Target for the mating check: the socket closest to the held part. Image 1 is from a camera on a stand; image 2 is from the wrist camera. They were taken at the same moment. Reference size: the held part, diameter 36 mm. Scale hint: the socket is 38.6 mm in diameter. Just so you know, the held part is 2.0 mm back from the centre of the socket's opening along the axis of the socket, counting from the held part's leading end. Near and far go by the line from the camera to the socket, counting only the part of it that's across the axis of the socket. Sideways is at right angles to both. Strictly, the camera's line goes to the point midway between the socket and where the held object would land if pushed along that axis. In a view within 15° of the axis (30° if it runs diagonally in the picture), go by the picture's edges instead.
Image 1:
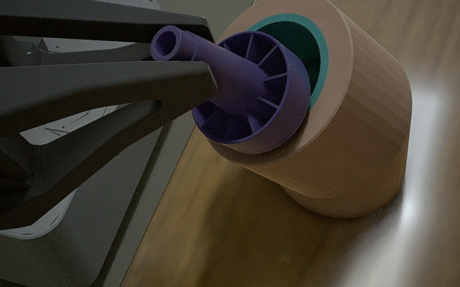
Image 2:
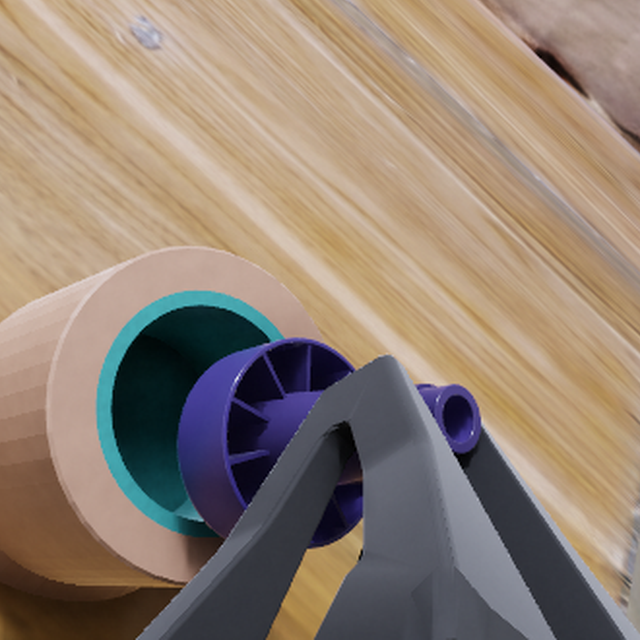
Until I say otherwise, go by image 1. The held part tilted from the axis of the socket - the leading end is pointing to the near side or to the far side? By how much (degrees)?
Far side, 4°
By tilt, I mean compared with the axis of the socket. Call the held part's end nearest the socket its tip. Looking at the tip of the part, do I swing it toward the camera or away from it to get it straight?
Toward
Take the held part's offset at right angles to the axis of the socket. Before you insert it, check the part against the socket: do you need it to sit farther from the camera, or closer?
Farther
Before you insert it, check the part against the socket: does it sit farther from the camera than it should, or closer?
Closer
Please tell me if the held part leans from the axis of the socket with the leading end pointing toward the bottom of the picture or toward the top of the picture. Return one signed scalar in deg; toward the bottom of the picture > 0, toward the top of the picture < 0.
0
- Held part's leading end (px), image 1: (264, 102)
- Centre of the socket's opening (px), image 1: (269, 75)
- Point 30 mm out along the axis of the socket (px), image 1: (211, 38)
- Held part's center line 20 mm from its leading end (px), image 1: (229, 81)
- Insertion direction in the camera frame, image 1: [0.61, 0.30, 0.73]
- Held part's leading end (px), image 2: (252, 449)
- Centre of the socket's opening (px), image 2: (210, 411)
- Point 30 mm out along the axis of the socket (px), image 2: (311, 390)
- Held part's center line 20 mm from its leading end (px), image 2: (326, 438)
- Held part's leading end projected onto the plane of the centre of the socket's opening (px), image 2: (246, 450)
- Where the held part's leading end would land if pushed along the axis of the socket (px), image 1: (268, 104)
